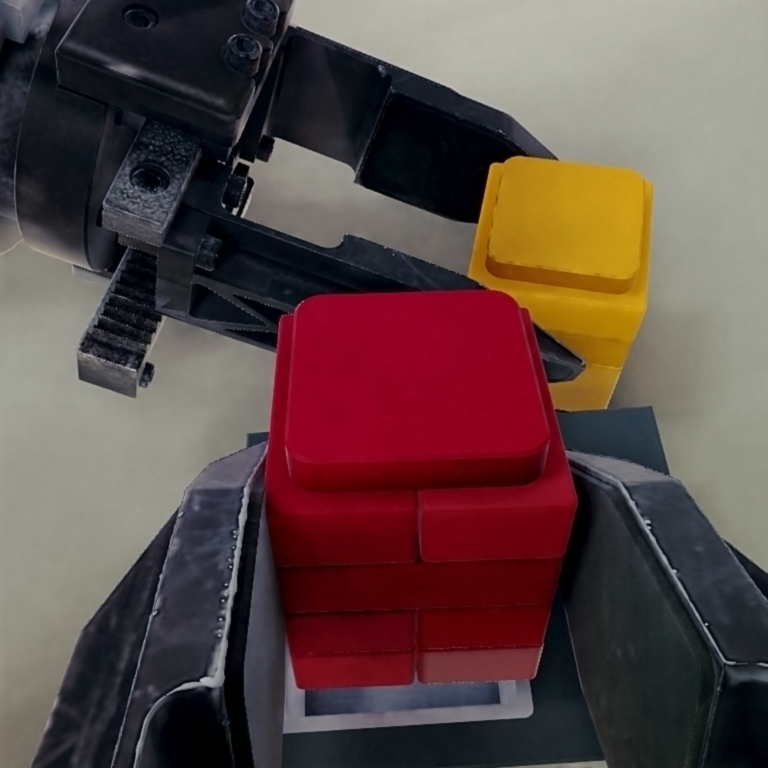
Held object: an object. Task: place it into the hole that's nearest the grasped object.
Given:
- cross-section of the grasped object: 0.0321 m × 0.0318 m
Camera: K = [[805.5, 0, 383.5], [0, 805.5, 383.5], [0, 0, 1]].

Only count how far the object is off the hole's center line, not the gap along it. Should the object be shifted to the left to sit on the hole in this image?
Yes
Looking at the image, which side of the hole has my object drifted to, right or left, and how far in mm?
Right, 2.3 mm
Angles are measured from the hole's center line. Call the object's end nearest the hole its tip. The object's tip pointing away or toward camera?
toward
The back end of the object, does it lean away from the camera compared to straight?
Yes
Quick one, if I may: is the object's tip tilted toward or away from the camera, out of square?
Toward
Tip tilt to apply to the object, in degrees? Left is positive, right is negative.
-1.8°
